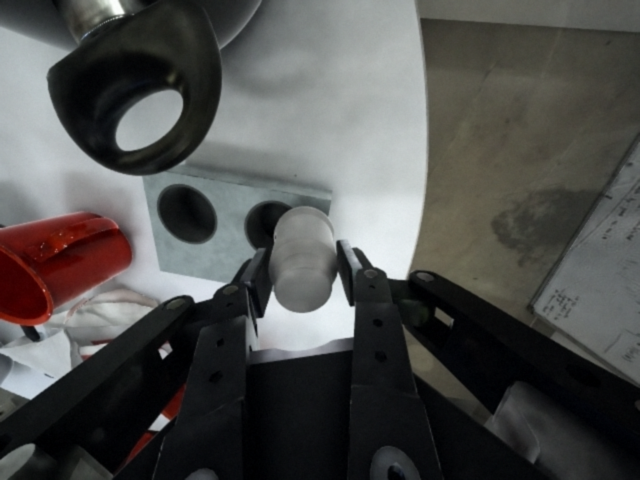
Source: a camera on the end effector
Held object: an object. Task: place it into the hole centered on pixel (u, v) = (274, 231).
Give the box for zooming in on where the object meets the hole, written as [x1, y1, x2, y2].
[170, 150, 380, 360]
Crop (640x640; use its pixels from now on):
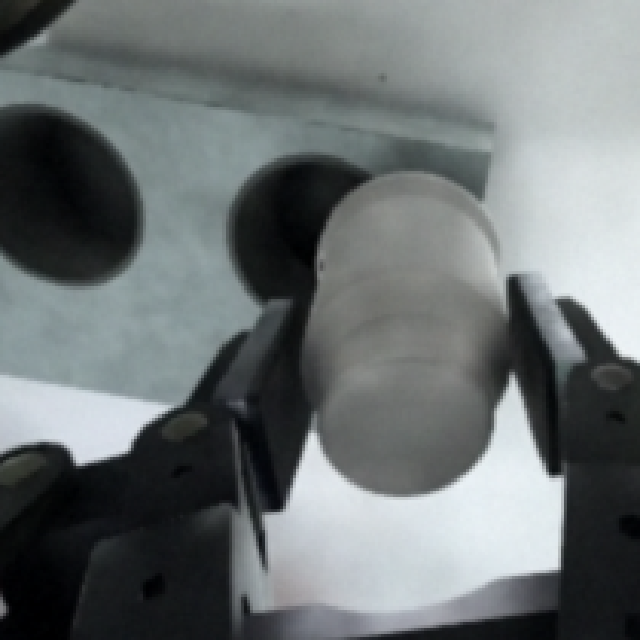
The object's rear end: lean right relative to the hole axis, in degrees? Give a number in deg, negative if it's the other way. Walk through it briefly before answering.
Leading end at [410, 258]
50 mm back along its center line: [412, 360]
If it were straight, that would be at [367, 358]
The difference has a component of 44.0 px right
At about 5.53 px/mm, that's 44.0 / 5.53 = 8.0 mm
Its rear end leans asin(8.0 / 50) = 9° that way, so its leading end points left
Answer: 9
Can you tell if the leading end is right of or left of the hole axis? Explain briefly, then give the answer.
Leading end at [410, 258], hole at [318, 249]
Gap along the axis ≈ 5.3 mm
Pushed straight in, it lands at [413, 251]
Its miss has a component of 94.8 px right
Scale that way ≈ 3.71 px/mm
Offset = 94.8 / 3.71 = 25.6 mm
Answer: right
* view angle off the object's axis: 21 degrees
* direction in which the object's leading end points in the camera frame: [-0.08, -0.39, 0.92]
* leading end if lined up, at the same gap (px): [312, 256]
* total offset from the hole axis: 25.6 mm
